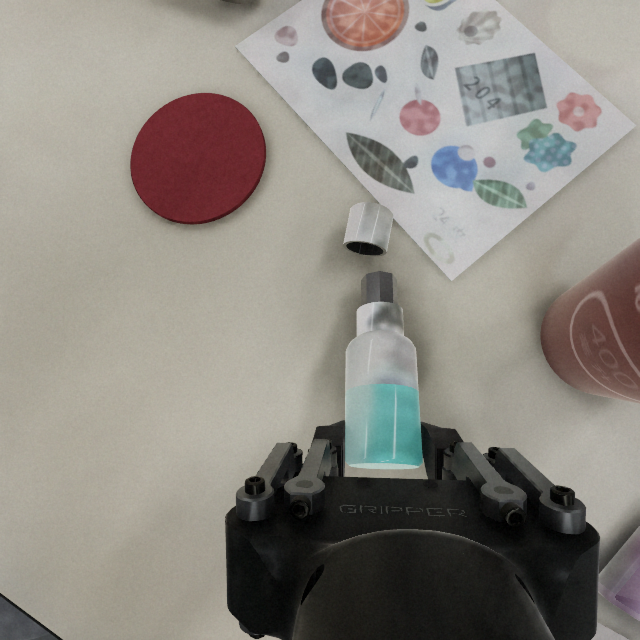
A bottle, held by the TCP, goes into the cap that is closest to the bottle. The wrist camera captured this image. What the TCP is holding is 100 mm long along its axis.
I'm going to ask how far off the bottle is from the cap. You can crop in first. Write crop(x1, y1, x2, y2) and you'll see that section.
crop(310, 200, 500, 390)
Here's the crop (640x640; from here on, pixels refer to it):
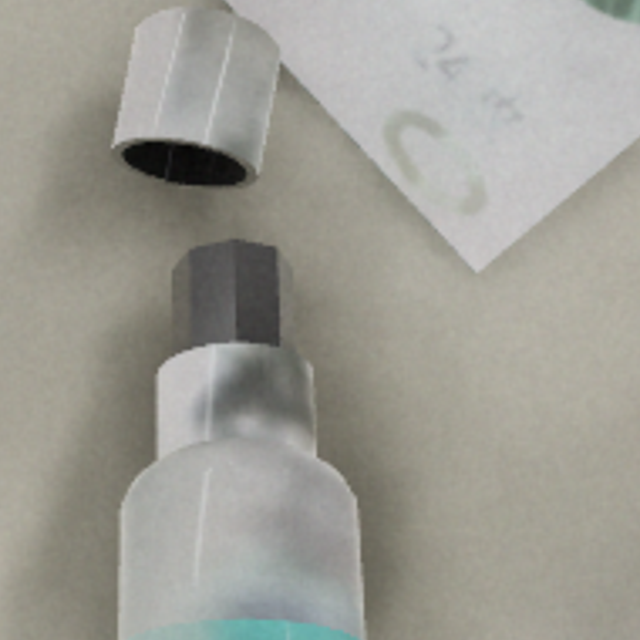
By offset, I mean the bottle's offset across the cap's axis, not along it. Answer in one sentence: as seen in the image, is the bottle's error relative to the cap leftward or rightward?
Its error is rightward.
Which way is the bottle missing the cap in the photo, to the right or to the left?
It's missing it to the right.
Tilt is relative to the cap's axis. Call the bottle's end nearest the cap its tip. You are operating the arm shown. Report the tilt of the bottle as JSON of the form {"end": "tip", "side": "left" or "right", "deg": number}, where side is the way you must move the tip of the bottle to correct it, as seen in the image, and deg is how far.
{"end": "tip", "side": "right", "deg": 10}
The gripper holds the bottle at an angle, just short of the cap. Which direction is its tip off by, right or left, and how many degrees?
Left, 10 degrees
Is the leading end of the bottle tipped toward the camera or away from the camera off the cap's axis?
Away
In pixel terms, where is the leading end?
(231, 268)
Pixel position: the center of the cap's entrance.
(184, 165)
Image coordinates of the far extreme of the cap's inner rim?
(182, 184)
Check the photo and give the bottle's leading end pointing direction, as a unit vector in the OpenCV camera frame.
[0.03, -0.92, 0.40]
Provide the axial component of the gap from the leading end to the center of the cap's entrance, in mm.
15.5
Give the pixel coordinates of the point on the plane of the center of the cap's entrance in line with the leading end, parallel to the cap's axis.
(248, 180)
